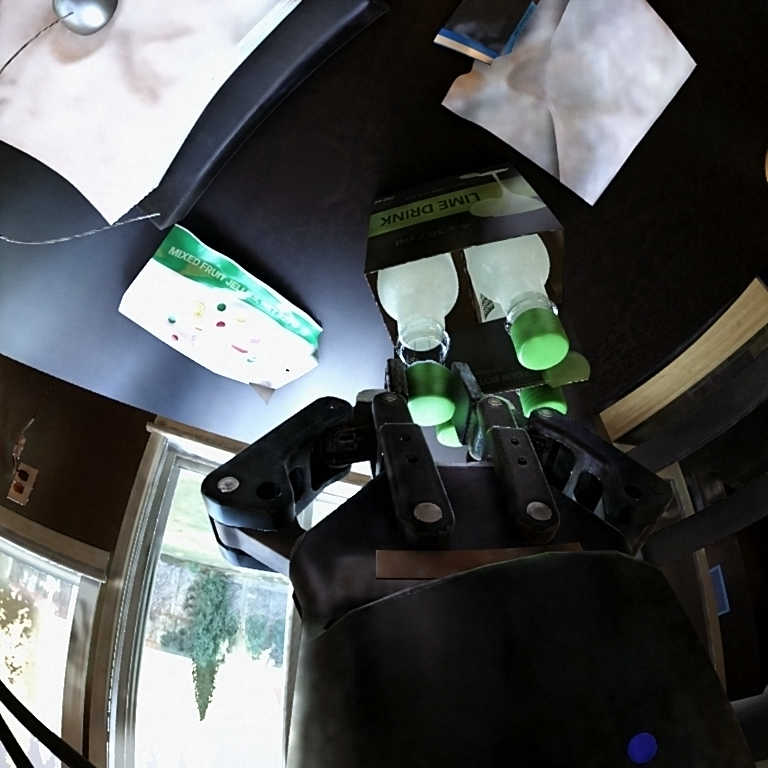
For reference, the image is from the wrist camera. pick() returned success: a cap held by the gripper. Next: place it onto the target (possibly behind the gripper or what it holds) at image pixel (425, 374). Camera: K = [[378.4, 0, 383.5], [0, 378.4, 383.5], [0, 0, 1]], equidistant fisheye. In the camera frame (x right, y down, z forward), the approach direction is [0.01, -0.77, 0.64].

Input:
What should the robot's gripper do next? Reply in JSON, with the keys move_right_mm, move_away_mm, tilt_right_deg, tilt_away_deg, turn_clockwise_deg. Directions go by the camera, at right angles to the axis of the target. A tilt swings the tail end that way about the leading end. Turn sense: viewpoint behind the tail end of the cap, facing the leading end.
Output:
{"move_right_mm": -0.1, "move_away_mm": 2.5, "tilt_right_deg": 0, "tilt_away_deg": -1, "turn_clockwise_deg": 0}
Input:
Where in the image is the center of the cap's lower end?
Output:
(426, 379)
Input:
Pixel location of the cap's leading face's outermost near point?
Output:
(424, 361)
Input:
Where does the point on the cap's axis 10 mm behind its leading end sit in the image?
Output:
(427, 397)
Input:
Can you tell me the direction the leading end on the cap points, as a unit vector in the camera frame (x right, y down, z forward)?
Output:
[0.01, -0.79, 0.62]
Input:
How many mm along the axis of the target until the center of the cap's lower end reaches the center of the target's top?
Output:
5.4 mm
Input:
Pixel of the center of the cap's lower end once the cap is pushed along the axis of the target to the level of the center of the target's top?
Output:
(425, 370)
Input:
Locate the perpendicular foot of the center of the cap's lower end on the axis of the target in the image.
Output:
(425, 383)
